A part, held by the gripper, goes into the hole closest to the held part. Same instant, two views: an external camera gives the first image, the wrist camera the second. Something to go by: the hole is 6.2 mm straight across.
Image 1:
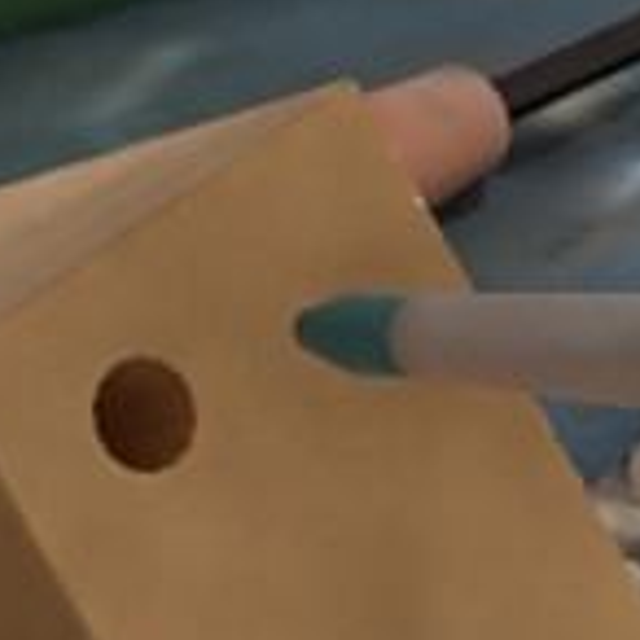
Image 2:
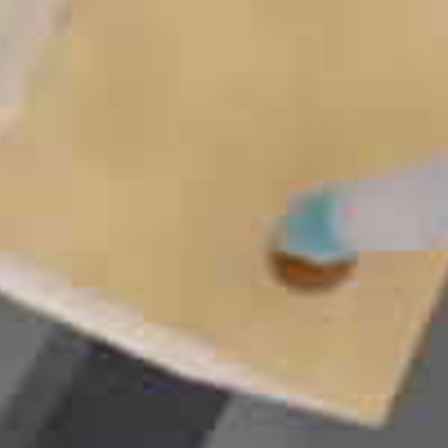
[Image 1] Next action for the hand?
Tilt the part's rear end 8.8° toward the top of the picture and 2.3° to the far side, pivoting on its leading end. Shift the part 0.0023 m toward the bottom of the picture and 0.0042 m to the near side. Then slide it straight in.
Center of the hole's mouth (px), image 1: x=144, y=414
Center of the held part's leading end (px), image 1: x=307, y=328
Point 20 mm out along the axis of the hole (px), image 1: x=334, y=368
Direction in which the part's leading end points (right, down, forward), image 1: [-0.49, 0.02, 0.87]
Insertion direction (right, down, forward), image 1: [-0.49, 0.18, 0.85]
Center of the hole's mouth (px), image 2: x=313, y=246
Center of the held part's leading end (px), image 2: x=285, y=231
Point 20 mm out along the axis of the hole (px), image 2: x=395, y=252
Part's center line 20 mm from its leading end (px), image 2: x=416, y=205
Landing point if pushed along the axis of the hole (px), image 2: x=244, y=229
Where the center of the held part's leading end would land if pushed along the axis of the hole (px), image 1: x=201, y=355
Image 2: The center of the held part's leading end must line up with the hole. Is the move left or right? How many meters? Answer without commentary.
Right, 0.0046 m
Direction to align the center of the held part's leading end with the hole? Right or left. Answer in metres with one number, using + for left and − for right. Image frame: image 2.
-0.0046
